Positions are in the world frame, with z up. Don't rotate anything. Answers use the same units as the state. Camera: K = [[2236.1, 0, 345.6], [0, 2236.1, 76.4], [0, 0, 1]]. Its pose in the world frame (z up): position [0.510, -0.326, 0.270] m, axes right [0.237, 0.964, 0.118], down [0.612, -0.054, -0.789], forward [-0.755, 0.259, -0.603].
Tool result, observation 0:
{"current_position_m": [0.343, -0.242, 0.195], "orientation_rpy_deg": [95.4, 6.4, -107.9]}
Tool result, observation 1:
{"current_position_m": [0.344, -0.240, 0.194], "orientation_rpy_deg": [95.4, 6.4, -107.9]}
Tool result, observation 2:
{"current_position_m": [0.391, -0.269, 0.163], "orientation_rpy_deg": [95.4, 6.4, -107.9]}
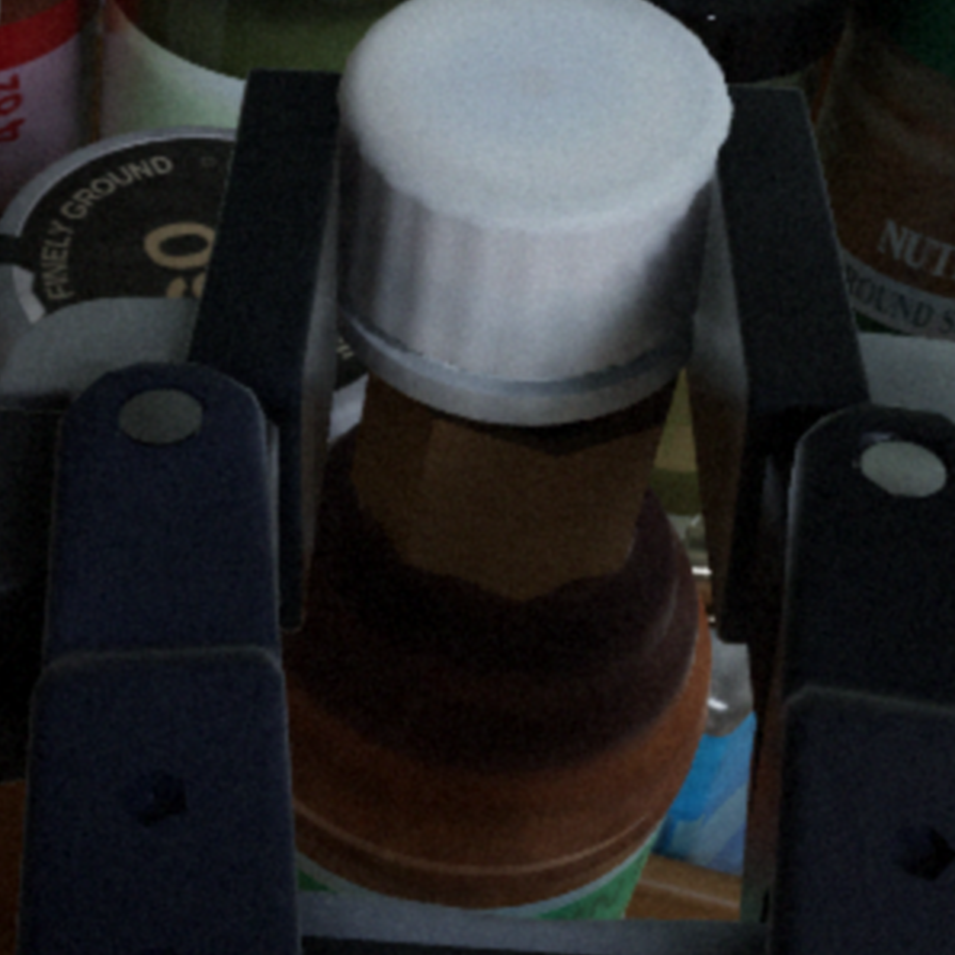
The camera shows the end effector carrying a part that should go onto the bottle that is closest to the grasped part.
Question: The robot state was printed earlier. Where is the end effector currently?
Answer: [0.391, -0.269, 0.163]
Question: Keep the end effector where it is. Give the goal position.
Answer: [0.391, -0.269, 0.163]
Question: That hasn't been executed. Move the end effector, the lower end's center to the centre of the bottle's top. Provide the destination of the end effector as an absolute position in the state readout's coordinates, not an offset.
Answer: [0.392, -0.267, 0.157]
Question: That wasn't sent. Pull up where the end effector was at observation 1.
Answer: [0.344, -0.240, 0.194]
